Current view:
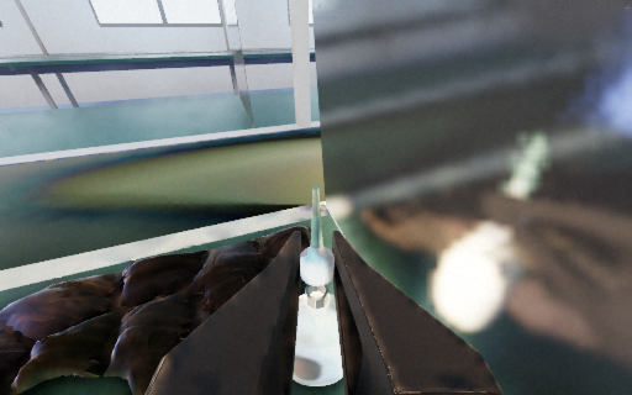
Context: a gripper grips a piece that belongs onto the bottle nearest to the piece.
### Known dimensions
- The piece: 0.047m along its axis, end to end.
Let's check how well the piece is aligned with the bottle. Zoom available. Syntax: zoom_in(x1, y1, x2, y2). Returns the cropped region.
zoom_in(280, 180, 430, 330)
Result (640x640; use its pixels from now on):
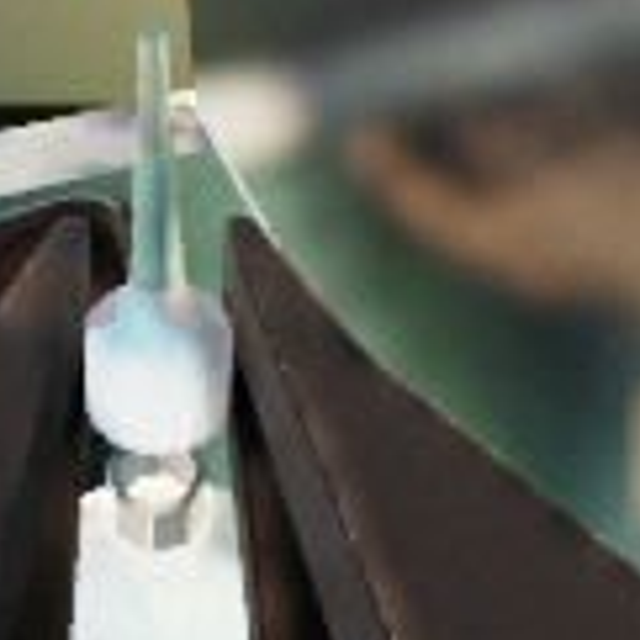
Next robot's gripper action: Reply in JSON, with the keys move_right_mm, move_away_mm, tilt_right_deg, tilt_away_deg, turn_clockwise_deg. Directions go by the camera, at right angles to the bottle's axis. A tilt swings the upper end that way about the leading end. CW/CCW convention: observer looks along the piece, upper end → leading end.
{"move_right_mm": -0.2, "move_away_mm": 2.7, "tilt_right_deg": 0, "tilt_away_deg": 0, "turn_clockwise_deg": 0}
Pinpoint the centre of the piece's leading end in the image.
(158, 393)
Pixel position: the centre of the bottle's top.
(157, 469)
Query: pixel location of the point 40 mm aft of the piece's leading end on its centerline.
(153, 98)
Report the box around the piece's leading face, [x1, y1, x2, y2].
[84, 336, 232, 458]
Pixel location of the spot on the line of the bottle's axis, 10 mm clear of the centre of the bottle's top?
(156, 417)
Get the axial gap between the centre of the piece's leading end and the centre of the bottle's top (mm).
17 mm
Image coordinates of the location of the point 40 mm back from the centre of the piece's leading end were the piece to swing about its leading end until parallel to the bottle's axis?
(156, 98)
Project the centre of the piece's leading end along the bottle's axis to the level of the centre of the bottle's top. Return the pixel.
(159, 489)
